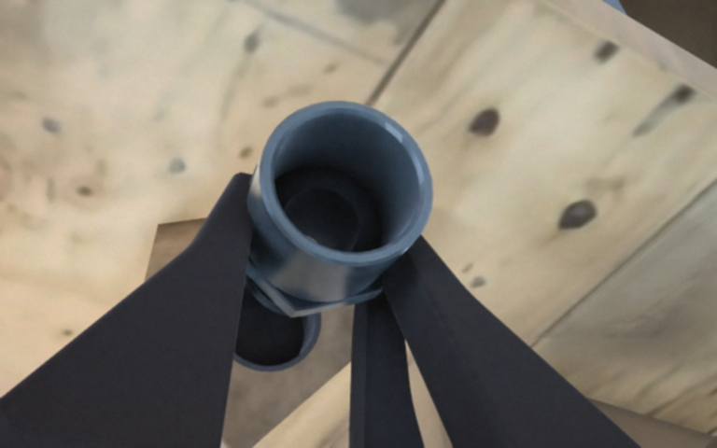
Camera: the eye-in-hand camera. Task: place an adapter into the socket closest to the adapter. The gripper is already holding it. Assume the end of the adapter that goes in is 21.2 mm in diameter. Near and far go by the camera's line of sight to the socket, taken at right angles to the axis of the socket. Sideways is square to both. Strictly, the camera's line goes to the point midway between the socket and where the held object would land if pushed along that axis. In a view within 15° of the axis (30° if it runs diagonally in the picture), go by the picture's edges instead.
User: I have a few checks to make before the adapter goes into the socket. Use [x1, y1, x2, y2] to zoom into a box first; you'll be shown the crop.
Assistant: [170, 108, 510, 448]
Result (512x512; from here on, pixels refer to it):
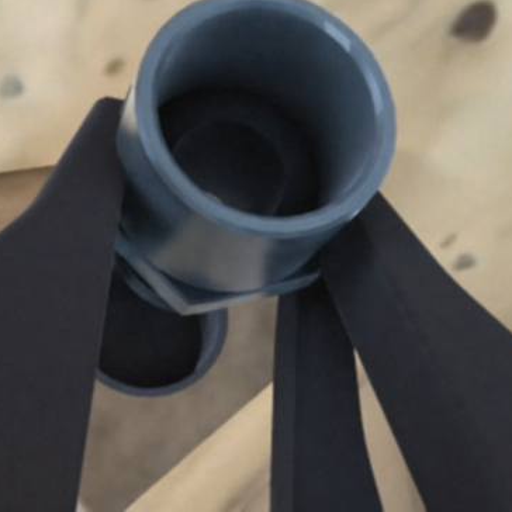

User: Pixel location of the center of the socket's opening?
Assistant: [148, 315]

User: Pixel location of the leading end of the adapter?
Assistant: [188, 236]

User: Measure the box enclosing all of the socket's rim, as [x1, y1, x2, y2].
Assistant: [74, 245, 219, 388]

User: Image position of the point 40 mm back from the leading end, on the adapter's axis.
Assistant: [264, 115]

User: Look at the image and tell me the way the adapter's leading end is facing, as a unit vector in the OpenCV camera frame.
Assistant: [-0.26, 0.34, 0.90]

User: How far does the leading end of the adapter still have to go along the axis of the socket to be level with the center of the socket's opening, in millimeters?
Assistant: 33.2 mm

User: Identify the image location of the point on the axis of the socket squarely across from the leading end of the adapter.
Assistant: [184, 249]

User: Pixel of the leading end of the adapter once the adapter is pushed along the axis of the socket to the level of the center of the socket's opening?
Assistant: [151, 303]

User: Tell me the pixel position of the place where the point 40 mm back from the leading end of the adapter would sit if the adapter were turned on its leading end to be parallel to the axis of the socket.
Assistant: [259, 106]

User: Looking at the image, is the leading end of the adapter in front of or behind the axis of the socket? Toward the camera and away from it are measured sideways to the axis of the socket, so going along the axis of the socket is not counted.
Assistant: behind

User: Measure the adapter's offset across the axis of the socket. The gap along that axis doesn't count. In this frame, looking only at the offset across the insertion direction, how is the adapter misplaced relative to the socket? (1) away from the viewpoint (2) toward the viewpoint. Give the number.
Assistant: 1

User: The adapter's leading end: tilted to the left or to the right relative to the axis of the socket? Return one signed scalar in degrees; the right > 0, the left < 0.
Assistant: -1

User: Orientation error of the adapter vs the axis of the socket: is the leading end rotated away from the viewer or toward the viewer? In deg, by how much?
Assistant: away, 1 degree
